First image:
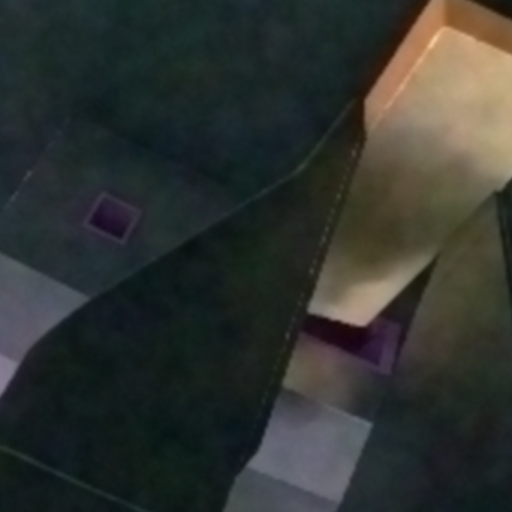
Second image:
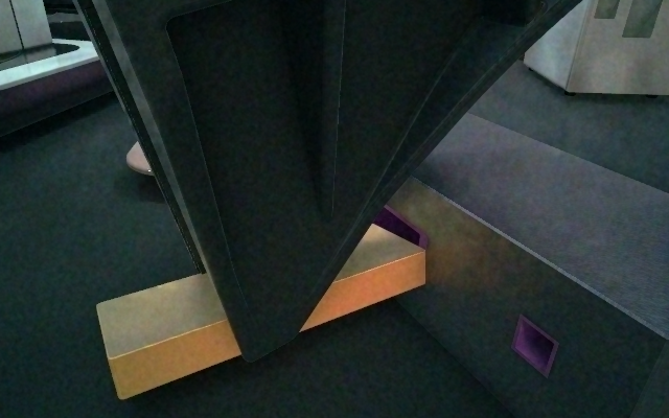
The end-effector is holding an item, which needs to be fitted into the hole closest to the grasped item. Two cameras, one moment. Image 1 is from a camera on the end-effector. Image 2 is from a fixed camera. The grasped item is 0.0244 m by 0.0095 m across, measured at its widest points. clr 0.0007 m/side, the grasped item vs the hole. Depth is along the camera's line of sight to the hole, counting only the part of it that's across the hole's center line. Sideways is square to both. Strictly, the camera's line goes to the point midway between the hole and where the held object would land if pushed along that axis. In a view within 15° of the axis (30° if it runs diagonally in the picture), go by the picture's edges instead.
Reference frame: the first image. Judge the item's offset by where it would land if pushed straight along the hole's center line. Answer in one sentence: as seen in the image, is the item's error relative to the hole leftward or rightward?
Its error is leftward.
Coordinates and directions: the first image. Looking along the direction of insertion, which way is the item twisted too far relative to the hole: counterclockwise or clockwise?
counterclockwise
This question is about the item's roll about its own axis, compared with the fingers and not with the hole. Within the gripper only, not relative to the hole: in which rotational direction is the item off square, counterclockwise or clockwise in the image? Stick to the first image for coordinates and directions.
Counterclockwise
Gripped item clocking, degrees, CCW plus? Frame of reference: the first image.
+11°
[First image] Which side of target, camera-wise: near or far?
Far.
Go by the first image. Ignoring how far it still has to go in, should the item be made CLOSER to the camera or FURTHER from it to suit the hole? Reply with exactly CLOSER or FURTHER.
CLOSER
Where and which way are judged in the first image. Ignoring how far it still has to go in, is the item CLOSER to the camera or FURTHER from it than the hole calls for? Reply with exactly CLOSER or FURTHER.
FURTHER
